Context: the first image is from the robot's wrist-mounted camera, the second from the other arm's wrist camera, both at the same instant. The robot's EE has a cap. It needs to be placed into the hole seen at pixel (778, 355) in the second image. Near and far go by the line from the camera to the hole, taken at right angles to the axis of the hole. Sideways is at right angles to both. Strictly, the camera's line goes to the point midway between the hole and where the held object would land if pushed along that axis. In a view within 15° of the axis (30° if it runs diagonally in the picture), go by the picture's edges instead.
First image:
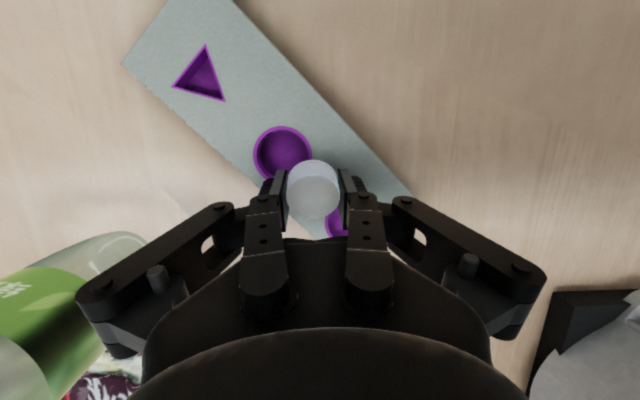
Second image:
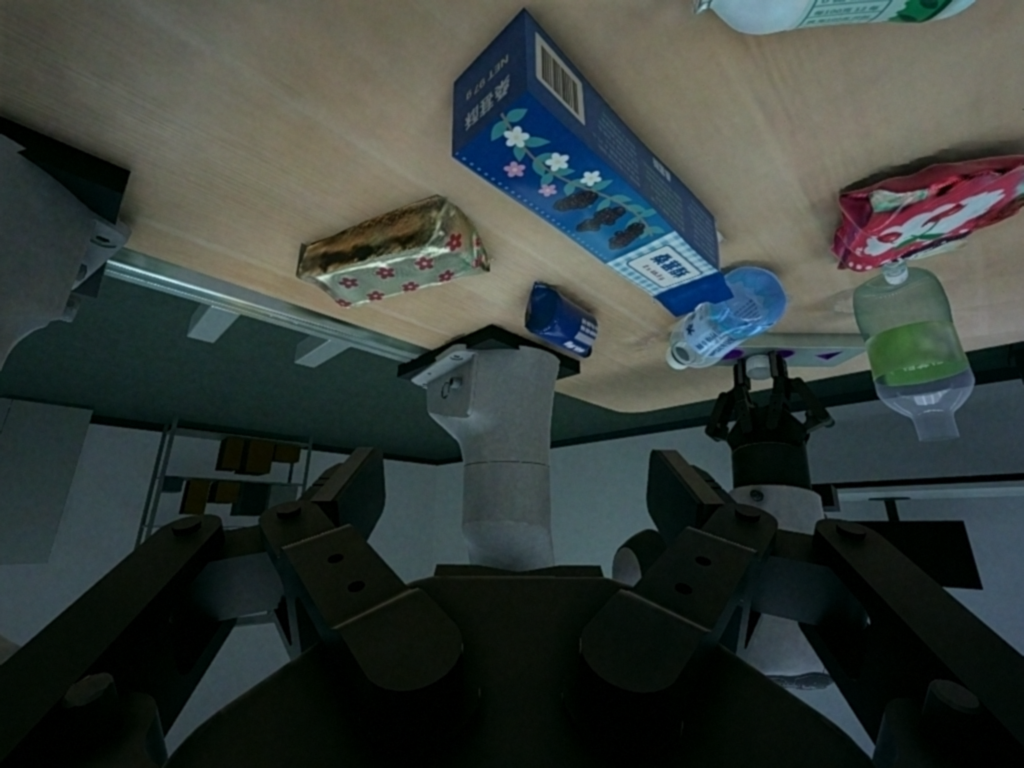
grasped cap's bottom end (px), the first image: (312, 182)
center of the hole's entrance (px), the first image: (282, 156)
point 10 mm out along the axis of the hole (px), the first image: (280, 158)
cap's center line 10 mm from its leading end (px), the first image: (313, 191)
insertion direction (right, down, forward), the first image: [-0.04, -0.27, 0.96]
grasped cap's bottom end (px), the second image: (759, 362)
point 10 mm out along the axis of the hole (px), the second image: (779, 362)
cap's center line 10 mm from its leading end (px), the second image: (759, 368)
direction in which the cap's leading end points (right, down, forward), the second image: [0.24, -0.83, 0.51]
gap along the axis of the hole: 0.88 cm
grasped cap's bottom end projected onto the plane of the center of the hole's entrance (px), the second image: (758, 355)
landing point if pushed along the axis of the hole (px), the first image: (312, 179)

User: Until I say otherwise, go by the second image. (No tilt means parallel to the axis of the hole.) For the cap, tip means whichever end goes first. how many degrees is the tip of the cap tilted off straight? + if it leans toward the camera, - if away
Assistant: -18°
